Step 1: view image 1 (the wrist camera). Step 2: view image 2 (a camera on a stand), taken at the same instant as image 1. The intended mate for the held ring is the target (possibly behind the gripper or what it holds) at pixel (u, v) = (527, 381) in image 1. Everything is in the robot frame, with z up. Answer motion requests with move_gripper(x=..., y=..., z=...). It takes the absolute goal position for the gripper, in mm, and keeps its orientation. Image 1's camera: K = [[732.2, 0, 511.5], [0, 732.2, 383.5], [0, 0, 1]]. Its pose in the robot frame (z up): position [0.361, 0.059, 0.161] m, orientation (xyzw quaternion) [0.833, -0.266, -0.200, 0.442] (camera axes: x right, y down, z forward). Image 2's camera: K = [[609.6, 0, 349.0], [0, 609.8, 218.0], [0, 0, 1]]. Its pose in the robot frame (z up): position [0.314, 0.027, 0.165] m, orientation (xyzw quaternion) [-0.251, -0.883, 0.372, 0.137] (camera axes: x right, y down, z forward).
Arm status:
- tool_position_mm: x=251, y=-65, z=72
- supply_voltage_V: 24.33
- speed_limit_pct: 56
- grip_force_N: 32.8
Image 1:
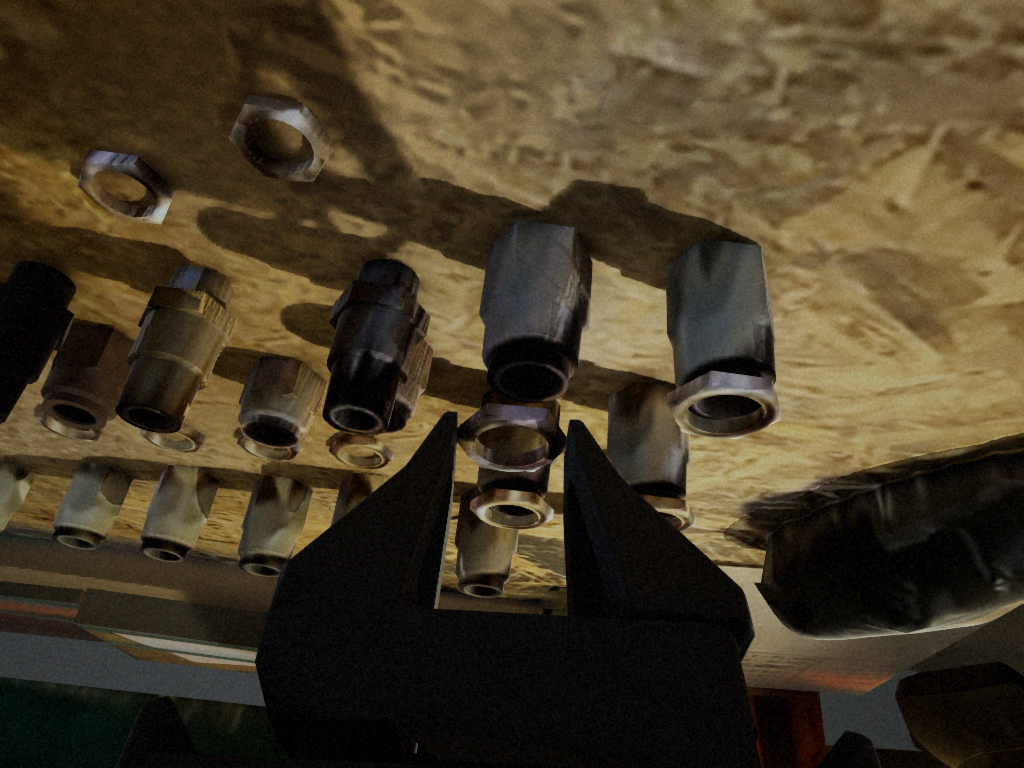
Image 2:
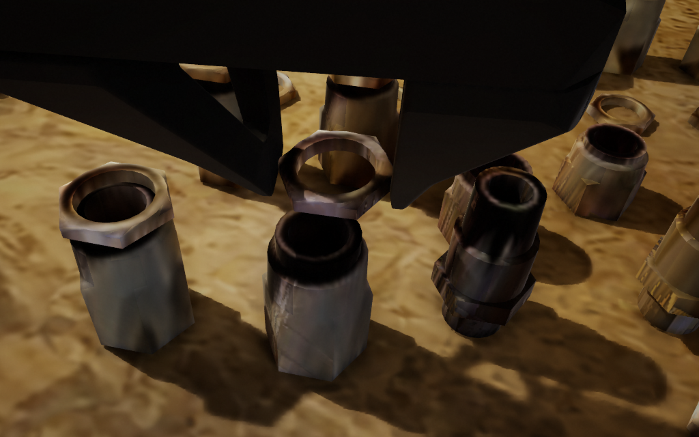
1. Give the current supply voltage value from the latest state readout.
24.33 V
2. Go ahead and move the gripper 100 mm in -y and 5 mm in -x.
move_gripper(x=246, y=-165, z=72)
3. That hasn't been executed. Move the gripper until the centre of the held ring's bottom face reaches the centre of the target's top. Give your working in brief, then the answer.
Now at x=251, y=-65, z=72
Move by x=8, y=5, z=-11
x: 251 + 8 = 259
y: -65 + 5 = -60
z: 72 - 11 = 61
=> move_gripper(x=259, y=-60, z=61)
